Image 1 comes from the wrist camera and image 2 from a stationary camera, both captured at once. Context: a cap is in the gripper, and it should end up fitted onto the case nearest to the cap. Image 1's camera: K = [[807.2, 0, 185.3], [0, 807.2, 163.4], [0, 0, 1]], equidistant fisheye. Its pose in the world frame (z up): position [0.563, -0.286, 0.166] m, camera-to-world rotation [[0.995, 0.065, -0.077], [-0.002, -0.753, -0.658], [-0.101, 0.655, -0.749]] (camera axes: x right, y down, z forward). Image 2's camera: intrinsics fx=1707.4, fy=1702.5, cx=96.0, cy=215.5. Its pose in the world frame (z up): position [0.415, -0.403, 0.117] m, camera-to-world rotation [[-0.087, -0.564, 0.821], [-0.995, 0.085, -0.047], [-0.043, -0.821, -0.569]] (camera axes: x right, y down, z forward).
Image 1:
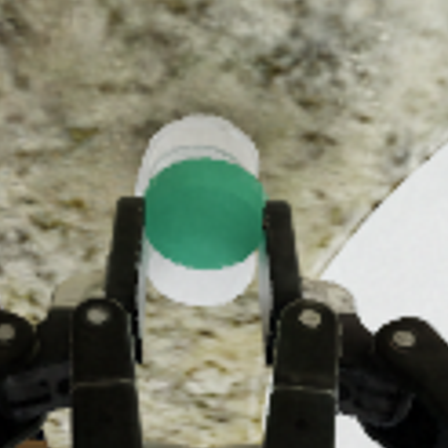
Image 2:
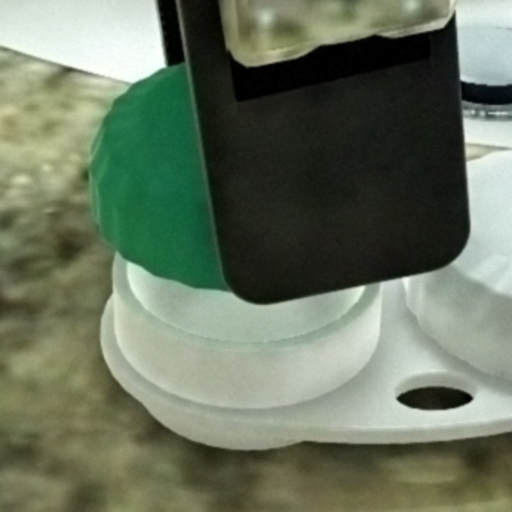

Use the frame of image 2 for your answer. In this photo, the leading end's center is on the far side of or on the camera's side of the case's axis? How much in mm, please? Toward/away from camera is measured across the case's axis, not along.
2.2 mm to the far side
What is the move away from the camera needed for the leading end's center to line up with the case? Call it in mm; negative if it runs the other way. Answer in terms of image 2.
-2.2
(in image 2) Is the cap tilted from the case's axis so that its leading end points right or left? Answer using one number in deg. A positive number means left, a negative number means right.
-1.3
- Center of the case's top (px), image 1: (199,185)
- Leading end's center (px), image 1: (205,205)
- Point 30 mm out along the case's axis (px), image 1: (188,273)
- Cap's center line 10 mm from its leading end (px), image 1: (203,233)
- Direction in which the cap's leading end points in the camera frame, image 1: [0.08, -0.64, 0.76]
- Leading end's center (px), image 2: (253,200)
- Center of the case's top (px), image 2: (246,264)
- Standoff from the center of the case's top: 6.4 mm
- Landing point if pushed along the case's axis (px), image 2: (252,252)
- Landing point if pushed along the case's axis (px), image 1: (207,188)
